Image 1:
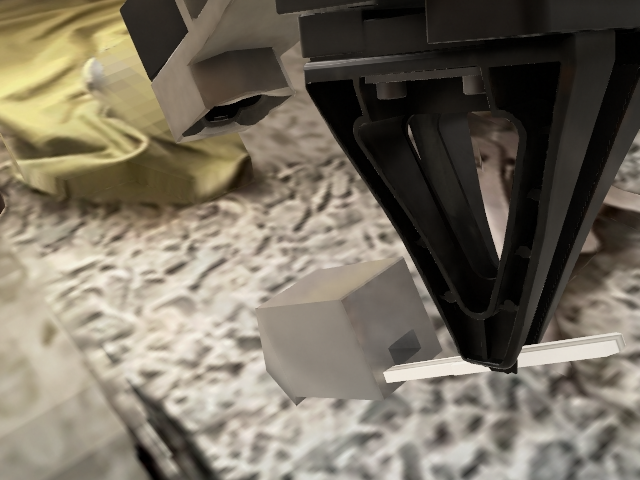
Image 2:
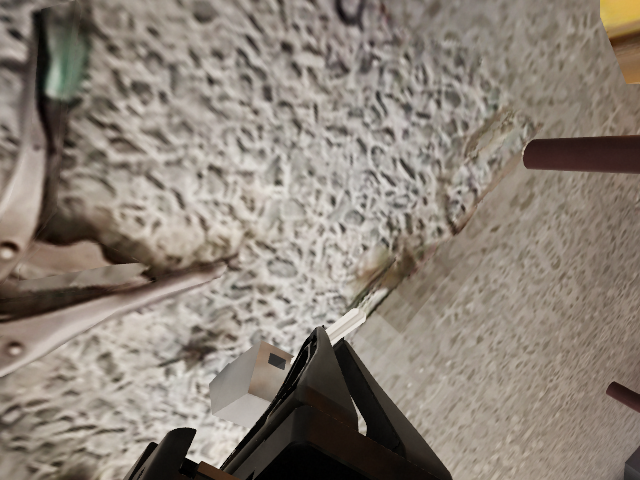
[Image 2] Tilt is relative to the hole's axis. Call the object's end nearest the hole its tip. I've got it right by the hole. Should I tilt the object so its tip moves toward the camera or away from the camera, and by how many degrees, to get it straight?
Tip toward the camera, 7°
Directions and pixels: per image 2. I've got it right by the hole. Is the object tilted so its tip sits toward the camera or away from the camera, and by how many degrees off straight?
Tip away from the camera, 7°
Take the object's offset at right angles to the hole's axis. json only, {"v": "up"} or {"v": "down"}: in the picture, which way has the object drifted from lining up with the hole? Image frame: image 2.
{"v": "down"}
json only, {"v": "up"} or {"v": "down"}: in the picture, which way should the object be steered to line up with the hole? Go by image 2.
{"v": "up"}
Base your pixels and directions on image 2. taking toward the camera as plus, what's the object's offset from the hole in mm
-8.8 mm
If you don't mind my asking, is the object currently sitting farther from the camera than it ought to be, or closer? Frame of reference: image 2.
farther
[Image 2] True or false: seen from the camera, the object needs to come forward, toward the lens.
True
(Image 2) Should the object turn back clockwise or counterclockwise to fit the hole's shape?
counterclockwise
